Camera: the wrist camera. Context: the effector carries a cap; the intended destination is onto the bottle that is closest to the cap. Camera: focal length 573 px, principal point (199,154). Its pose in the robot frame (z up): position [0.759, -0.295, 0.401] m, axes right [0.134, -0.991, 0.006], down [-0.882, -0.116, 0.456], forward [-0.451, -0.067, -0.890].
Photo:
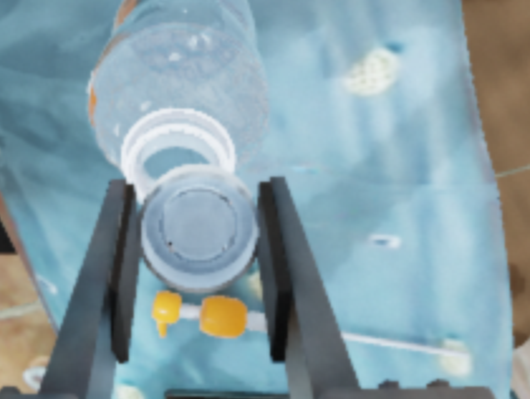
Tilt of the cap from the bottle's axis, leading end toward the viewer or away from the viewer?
Away

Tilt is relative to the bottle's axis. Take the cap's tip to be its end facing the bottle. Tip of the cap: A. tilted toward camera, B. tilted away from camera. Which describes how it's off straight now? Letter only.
B

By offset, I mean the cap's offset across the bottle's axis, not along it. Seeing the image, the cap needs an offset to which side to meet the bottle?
The left

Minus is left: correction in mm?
-7.0 mm

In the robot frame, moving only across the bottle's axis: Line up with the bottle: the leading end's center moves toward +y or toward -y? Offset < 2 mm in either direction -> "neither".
+y

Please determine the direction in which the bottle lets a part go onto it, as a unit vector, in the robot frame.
[0.00, 0.00, -1.00]

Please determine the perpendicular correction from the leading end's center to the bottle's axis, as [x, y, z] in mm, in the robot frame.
[-1.3, 6.9, 0.0]

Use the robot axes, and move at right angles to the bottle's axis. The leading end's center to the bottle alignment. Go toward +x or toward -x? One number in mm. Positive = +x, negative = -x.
-1.3

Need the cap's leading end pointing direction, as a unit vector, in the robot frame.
[-0.30, -0.05, -0.95]
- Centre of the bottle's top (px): (177,181)
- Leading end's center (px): (199,221)
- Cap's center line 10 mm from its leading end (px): (198,231)
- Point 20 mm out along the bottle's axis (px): (175,215)
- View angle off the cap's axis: 16 deg
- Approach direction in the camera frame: [-0.01, -0.46, 0.89]
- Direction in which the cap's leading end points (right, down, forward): [0.00, -0.17, 0.99]
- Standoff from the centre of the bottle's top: 23.4 mm
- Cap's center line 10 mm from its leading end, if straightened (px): (199,241)
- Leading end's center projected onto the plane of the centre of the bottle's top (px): (198,180)
